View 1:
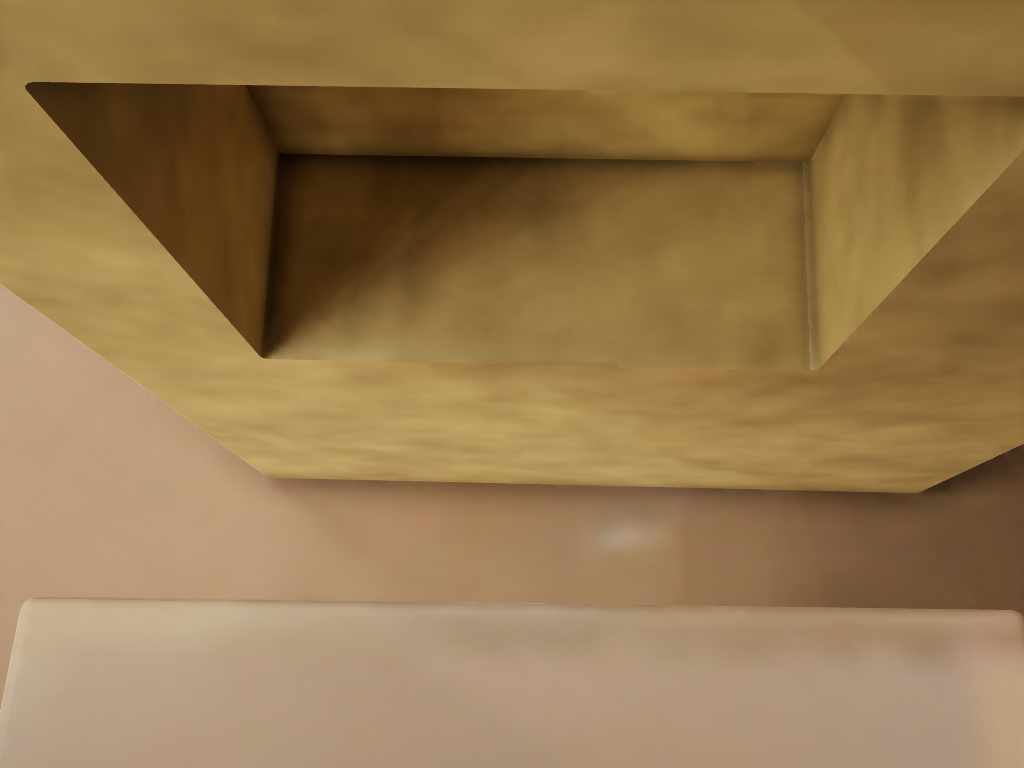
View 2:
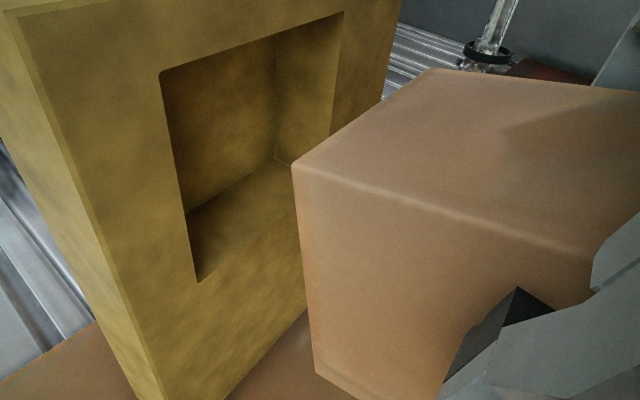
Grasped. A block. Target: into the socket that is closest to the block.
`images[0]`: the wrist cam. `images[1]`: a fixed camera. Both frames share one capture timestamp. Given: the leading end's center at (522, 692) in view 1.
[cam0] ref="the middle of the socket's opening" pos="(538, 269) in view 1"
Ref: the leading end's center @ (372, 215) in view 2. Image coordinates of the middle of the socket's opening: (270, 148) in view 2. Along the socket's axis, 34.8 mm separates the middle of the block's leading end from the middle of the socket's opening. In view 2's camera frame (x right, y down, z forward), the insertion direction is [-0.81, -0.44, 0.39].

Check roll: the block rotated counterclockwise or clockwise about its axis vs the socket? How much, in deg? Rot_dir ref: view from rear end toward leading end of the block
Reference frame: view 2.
Clockwise, 0.4°
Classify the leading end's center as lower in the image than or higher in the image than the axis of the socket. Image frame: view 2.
Lower
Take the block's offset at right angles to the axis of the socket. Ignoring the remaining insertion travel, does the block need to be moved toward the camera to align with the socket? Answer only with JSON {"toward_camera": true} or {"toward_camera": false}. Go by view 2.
{"toward_camera": true}
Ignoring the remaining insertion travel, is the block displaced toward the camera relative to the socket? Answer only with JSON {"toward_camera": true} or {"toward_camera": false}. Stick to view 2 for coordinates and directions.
{"toward_camera": false}
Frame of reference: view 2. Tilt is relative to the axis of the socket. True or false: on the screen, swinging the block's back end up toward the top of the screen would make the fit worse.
True
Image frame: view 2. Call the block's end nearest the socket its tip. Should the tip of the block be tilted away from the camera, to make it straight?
No
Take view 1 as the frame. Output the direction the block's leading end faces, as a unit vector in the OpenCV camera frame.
[0.02, -0.91, 0.42]
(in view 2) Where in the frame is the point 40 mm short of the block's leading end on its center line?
(547, 276)
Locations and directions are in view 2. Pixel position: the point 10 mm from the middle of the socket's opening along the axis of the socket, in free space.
(298, 162)
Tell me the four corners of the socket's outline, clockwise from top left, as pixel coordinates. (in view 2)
(157, 72), (344, 10), (322, 183), (197, 284)
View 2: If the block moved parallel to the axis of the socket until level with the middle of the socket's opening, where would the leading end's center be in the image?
(269, 160)
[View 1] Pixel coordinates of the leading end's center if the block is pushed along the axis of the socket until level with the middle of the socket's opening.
(531, 284)
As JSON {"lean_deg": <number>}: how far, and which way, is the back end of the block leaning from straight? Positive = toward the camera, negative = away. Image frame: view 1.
{"lean_deg": 11.1}
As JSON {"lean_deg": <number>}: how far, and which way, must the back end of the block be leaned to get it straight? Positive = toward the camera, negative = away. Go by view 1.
{"lean_deg": -11.1}
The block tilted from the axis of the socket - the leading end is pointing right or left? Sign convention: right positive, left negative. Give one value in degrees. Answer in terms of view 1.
-0.7
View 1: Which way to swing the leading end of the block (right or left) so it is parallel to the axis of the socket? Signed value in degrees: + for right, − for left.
0.7
